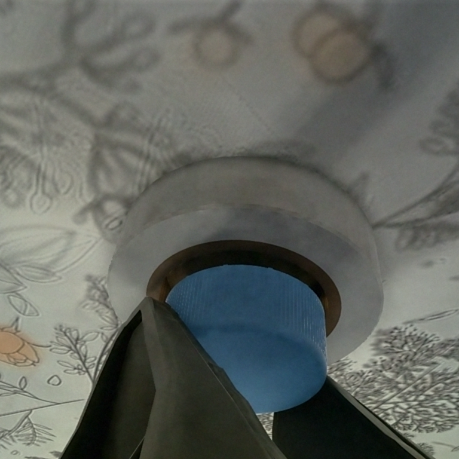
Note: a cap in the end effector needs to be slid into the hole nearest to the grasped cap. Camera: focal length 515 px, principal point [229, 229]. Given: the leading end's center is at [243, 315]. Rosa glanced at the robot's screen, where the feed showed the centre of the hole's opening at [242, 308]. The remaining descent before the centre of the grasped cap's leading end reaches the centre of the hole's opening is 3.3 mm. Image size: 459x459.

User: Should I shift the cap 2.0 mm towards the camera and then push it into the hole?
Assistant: No. That move goes the wrong way. Shift the cap 2.0 mm away from the camera. Then push it straight in.

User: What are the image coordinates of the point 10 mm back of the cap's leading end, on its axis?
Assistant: [241, 358]

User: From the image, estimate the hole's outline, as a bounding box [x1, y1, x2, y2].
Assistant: [158, 250, 328, 355]

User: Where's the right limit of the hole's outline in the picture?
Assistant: [327, 316]

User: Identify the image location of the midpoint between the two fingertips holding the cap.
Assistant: [257, 315]

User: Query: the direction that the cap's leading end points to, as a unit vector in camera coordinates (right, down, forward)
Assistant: [0.07, -0.71, 0.70]

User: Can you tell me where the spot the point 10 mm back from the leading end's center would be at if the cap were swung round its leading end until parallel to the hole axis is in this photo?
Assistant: [240, 358]

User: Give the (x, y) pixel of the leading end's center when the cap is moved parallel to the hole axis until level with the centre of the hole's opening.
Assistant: [244, 303]

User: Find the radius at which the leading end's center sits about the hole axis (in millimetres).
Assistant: 2.0 mm
